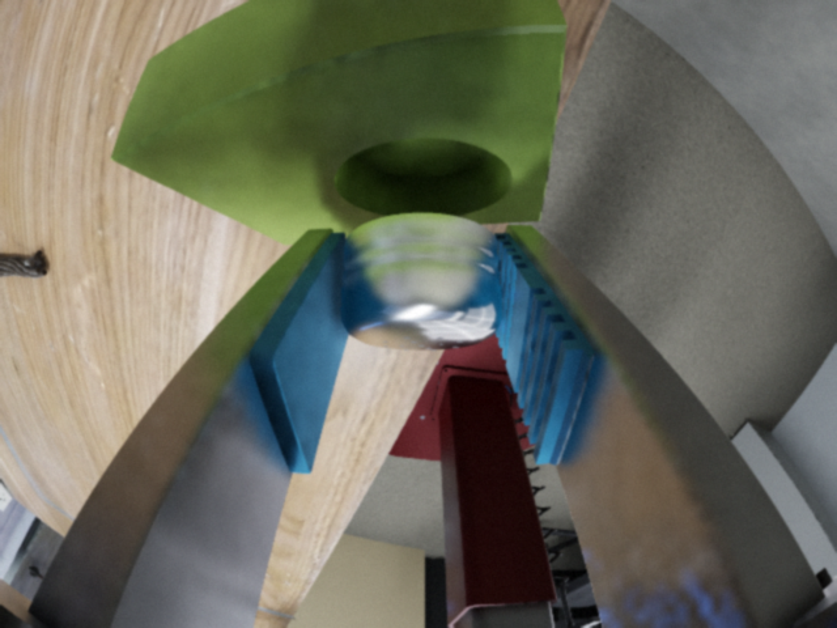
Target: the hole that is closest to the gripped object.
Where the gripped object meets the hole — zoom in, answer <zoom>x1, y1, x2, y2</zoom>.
<zoom>250, 70, 590, 410</zoom>
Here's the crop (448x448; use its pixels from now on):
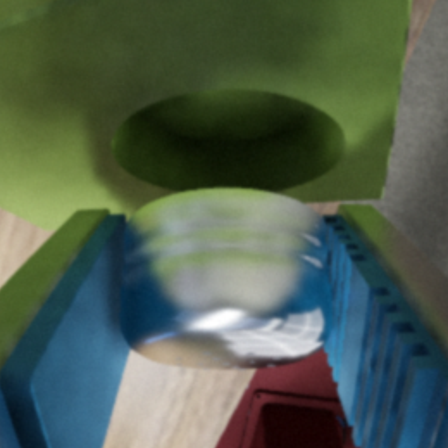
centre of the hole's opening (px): (229, 153)
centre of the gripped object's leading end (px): (226, 237)
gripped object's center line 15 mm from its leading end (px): (226, 325)
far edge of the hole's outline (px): (229, 195)
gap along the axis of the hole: 13 mm
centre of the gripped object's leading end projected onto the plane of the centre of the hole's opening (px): (225, 167)
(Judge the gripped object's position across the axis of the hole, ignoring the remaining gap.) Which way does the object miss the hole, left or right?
left
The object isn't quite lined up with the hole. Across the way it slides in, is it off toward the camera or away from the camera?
away
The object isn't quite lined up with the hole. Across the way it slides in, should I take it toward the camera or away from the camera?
toward
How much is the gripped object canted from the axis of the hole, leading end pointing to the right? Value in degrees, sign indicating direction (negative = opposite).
0
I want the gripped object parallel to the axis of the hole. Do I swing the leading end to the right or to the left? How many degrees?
0°
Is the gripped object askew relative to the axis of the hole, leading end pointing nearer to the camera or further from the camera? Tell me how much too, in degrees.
further, 7°
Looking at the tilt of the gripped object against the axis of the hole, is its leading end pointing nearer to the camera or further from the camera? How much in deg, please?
further, 7°
